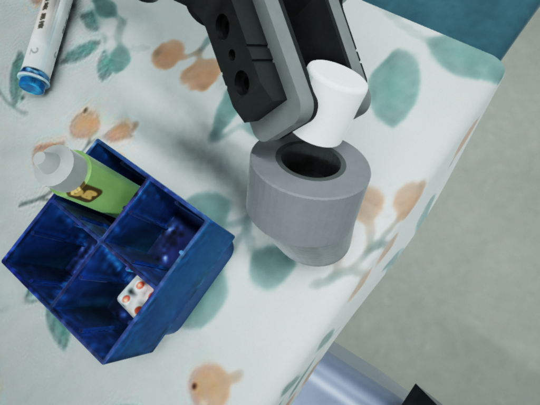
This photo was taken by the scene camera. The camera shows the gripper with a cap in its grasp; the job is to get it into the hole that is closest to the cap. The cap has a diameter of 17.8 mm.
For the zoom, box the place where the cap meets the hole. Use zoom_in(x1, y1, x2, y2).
zoom_in(210, 20, 400, 210)
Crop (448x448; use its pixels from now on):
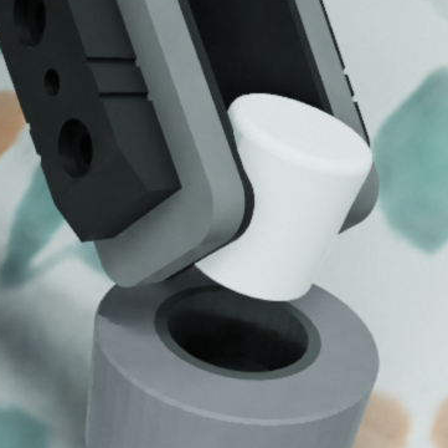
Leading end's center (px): (245, 260)
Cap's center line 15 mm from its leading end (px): (292, 153)
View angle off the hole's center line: 58°
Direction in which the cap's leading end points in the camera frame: [-0.29, 0.71, 0.64]
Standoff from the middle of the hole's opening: 11.4 mm
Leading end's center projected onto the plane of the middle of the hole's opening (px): (230, 334)
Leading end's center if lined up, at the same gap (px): (253, 255)
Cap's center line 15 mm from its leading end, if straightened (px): (269, 147)
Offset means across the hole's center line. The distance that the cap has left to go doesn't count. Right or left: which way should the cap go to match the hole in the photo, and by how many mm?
Right, 0.8 mm
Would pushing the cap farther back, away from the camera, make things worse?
No
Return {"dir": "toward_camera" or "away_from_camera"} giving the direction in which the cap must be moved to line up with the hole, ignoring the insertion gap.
{"dir": "away_from_camera"}
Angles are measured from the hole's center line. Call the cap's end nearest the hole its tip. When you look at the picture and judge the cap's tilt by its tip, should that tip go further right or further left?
The tip should go further right.
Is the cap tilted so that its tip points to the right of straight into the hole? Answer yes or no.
no
